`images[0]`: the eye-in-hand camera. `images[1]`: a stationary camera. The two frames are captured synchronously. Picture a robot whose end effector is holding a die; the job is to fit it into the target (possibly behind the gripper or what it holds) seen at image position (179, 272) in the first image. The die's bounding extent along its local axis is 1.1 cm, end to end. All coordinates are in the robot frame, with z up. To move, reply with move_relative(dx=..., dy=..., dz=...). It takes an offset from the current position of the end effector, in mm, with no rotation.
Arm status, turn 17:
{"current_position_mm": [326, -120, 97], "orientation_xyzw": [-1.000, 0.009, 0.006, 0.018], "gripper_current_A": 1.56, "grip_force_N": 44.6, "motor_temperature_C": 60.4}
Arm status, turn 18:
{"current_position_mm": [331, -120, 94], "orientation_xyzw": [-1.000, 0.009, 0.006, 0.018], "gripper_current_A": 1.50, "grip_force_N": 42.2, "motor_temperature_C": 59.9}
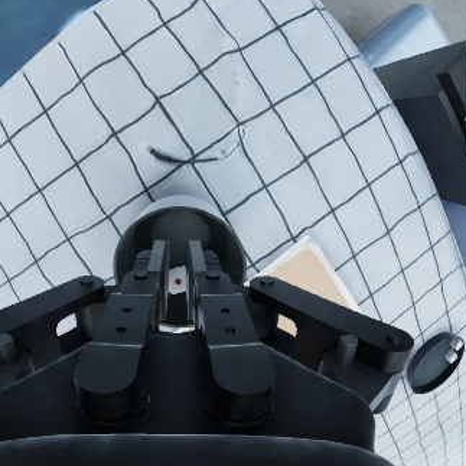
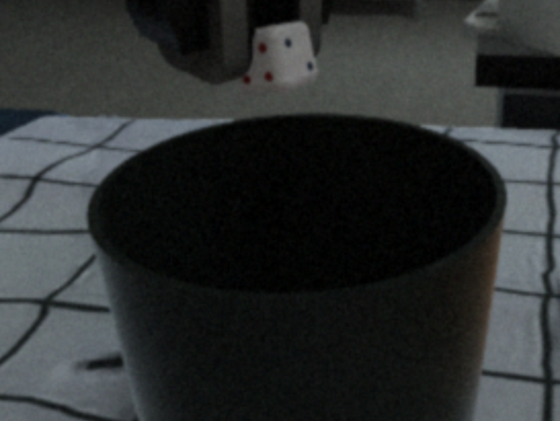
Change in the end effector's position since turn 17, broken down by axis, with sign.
[5, 0, -3]
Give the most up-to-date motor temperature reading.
59.9 C
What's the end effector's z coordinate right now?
94
